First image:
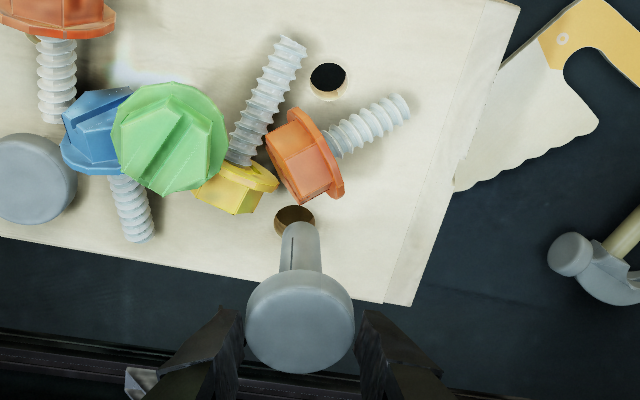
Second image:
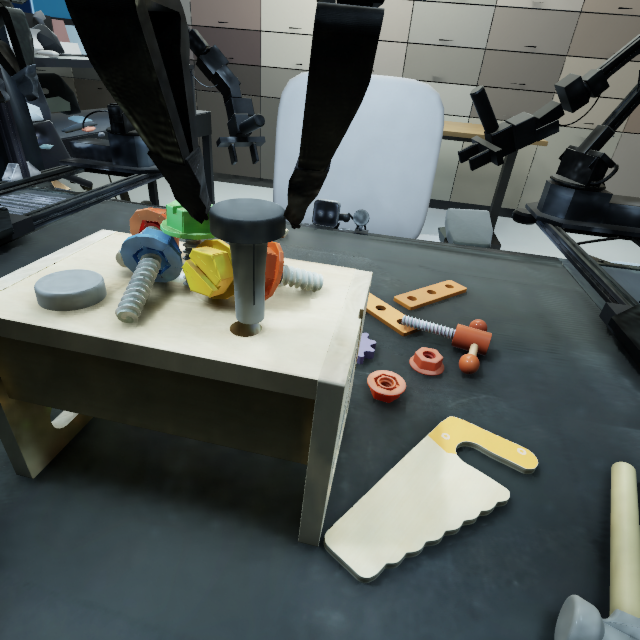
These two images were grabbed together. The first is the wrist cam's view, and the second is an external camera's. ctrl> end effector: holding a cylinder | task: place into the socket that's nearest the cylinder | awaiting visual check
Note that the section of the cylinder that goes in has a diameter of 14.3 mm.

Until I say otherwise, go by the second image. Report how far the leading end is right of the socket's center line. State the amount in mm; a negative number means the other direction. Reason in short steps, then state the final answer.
Leading end at (250, 317), socket at (245, 328)
Gap along the axis ≈ 7.7 mm
Pushed straight in, it lands at (250, 330)
Its miss has a component of 4.5 px right
Scale that way ≈ 1.99 px/mm
Offset = 4.5 / 1.99 = 2.3 mm
Final answer: 2.3
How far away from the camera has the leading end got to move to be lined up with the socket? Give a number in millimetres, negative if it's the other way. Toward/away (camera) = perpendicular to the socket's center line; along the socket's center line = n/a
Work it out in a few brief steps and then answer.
The second image: leading end at (250, 317), socket at (245, 328)
The first image: leading end at (300, 237), socket at (294, 223)
Let g be the gap along the axis, d the offset away from the second image's camera, and s the offset to the right in the second image
s ≈ 2.2 mm
In the second image it looks 5.4 mm out along the axis: 0.84 g + 0.54 d = 5.4
In the first image it looks 5.0 mm out along the axis: 0.48 g - 0.87 d - 0.15 s = 5.0
Solving: g = 7.7 mm, d = -1.9 mm
Final answer: 1.9
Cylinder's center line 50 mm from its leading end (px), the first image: (300, 323)
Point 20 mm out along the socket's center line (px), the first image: (293, 250)
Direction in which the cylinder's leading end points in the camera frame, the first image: [-0.02, -0.46, 0.89]
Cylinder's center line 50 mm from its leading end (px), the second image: (248, 219)
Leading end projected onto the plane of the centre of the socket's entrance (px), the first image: (300, 227)
